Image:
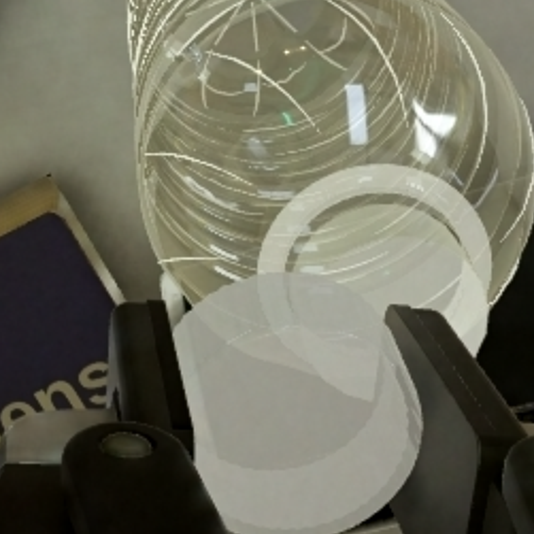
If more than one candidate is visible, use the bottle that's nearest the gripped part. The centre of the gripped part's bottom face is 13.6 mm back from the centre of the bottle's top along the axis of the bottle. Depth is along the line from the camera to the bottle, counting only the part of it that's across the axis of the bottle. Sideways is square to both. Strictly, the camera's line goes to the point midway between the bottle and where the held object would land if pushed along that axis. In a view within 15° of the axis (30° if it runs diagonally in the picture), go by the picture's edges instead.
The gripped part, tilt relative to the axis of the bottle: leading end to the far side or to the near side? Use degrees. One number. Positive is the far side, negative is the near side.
-1
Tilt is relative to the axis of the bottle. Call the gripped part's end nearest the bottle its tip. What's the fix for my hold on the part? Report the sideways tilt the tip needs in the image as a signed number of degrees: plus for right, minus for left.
2°
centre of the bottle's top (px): (394, 322)
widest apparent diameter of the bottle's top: 191 px
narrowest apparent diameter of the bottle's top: 164 px
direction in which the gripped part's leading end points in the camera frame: [0.00, -0.40, 0.92]
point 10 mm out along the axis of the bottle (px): (410, 359)
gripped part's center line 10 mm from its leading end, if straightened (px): (287, 423)
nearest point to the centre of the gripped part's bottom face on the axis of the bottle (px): (416, 373)
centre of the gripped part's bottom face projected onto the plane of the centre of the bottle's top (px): (265, 328)
